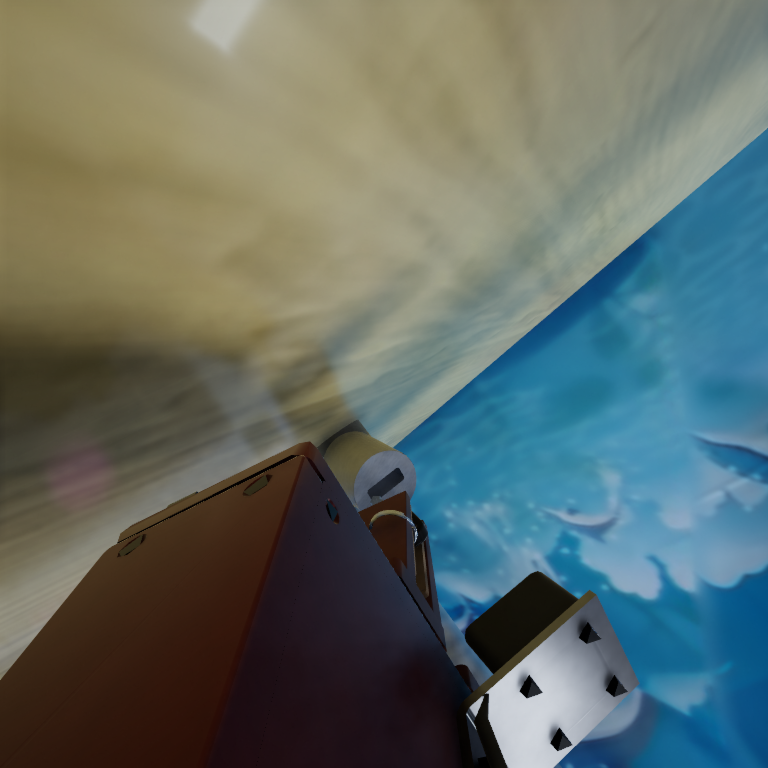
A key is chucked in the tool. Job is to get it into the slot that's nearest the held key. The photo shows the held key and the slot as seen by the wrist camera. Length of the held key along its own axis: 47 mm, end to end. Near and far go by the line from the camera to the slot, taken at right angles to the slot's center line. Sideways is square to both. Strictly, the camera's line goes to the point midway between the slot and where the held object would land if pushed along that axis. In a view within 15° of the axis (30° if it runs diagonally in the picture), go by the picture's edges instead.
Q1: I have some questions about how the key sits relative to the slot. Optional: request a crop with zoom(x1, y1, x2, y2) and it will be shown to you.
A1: zoom(330, 450, 430, 550)
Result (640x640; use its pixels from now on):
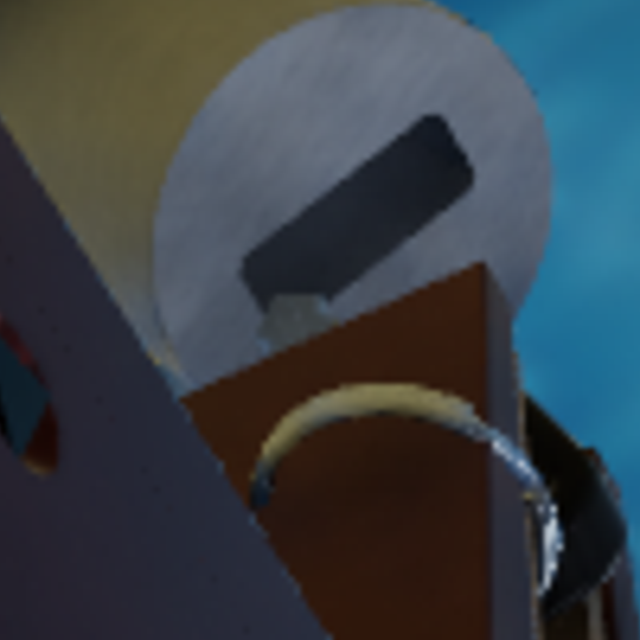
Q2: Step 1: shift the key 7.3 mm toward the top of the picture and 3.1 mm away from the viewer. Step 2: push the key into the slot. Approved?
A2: No. Tilt the key's rear end 10° toward the top of the picture and 8° away from the viewer, pivoting on its leading end. Then make that move, and guide it straight in.
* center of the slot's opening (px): (359, 222)
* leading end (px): (280, 303)
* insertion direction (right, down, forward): [-0.45, -0.13, 0.88]
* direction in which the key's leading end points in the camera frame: [-0.25, -0.19, 0.95]
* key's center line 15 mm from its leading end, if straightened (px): (385, 383)
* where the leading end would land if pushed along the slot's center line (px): (263, 291)
